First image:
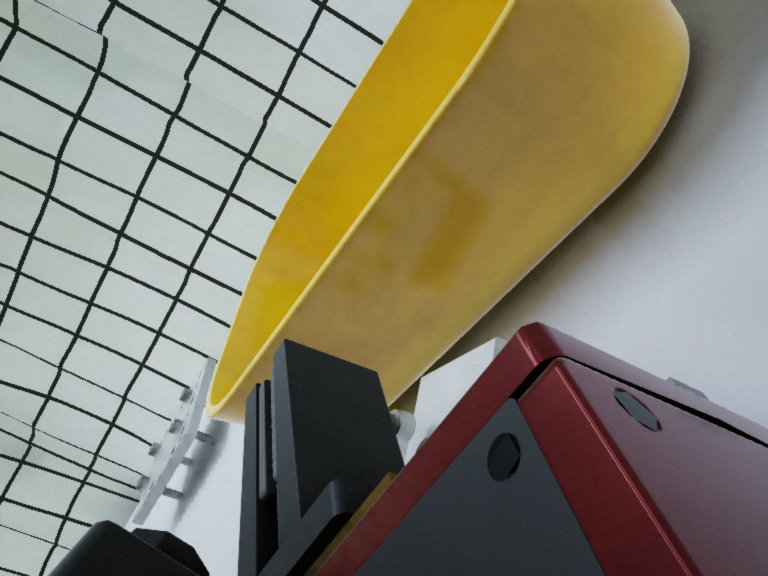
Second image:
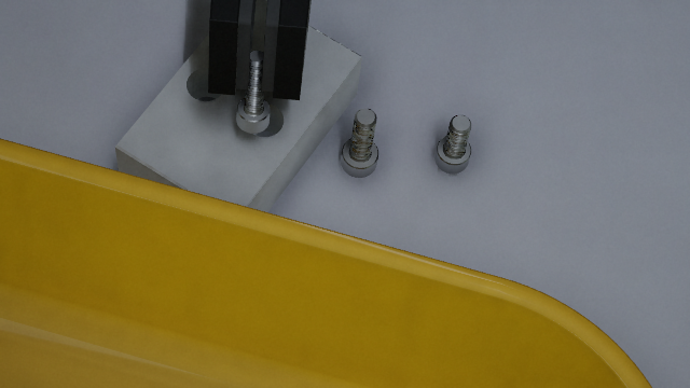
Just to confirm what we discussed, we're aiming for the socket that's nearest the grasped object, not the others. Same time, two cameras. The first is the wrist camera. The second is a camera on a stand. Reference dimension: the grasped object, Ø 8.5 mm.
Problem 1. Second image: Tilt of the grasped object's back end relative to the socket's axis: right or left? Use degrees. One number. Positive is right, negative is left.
1
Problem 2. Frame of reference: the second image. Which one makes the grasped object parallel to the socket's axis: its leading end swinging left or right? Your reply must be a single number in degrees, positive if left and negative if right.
-1
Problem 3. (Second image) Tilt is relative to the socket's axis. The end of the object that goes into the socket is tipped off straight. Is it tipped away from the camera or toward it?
toward
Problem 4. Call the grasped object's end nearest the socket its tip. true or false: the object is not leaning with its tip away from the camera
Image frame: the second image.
true
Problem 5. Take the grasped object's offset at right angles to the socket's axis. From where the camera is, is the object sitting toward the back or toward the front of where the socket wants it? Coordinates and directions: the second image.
front
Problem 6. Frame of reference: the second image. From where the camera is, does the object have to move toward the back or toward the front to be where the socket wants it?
back
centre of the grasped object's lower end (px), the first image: [407, 428]
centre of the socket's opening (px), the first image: [423, 454]
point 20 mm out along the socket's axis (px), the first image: [363, 428]
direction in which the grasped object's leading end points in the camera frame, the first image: [0.83, 0.35, 0.44]
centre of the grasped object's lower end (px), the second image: [252, 121]
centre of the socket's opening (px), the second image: [264, 120]
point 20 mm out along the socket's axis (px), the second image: [265, 81]
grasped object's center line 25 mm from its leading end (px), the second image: [256, 58]
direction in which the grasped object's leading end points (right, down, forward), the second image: [-0.09, 0.58, 0.81]
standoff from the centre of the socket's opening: 6.7 mm
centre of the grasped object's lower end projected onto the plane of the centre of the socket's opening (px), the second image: [252, 134]
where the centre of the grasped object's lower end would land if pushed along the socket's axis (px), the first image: [427, 436]
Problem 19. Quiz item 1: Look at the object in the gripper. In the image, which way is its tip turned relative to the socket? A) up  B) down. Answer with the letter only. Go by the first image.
A
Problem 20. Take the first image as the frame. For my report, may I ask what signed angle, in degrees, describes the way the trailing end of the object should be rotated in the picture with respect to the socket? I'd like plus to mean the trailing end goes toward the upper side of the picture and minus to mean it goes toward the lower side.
+6°
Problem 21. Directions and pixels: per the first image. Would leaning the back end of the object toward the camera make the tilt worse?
Yes
